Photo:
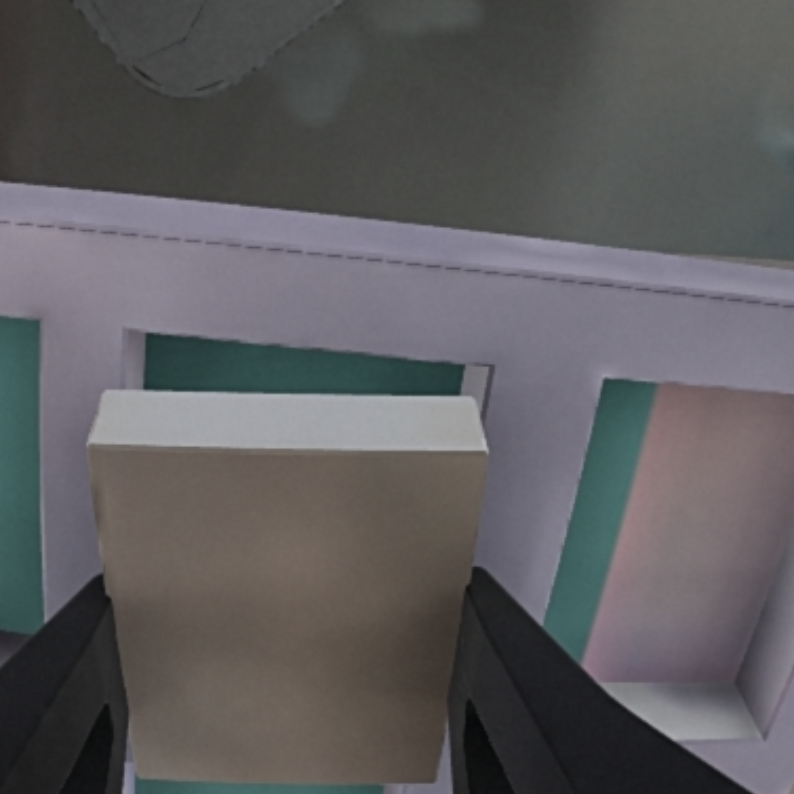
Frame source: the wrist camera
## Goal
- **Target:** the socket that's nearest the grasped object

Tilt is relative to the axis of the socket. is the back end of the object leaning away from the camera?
yes

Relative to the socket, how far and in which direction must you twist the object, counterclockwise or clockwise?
Twist it 4.9° clockwise.

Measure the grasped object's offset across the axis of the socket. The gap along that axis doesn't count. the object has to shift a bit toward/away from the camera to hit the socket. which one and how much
away, 2.0 mm

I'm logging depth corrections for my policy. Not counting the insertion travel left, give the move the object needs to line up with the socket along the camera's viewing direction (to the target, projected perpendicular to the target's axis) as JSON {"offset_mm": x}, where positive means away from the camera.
{"offset_mm": 2.0}

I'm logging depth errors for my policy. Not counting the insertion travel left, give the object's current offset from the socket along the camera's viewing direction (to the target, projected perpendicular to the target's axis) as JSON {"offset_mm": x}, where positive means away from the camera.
{"offset_mm": -2.0}
